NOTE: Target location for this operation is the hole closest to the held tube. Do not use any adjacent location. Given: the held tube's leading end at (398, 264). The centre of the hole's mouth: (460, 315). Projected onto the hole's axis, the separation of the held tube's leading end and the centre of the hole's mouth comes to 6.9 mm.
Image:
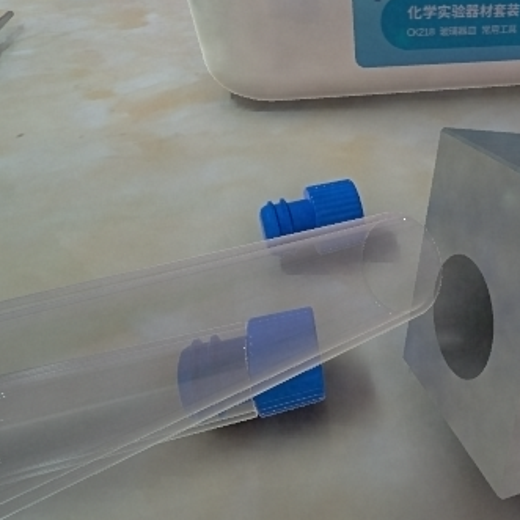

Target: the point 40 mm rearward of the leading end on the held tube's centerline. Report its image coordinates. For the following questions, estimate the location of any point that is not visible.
(77, 378)
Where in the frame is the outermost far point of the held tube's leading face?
(360, 274)
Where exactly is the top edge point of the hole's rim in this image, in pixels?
(455, 254)
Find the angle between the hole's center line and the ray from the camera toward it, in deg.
61 degrees
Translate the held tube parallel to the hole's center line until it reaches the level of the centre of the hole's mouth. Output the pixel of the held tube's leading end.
(441, 261)
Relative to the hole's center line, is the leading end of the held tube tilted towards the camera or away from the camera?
away
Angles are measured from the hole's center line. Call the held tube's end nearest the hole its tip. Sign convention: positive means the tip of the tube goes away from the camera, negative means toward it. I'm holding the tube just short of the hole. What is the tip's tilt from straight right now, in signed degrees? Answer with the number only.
25
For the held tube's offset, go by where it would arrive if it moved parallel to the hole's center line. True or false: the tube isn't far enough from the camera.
False
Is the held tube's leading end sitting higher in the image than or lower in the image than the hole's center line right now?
higher
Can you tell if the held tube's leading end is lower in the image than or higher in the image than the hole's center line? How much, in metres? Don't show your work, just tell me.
higher, 0.0078 m
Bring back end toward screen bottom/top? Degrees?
Toward screen top, 12°
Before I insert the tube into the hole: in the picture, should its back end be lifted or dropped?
Lifted
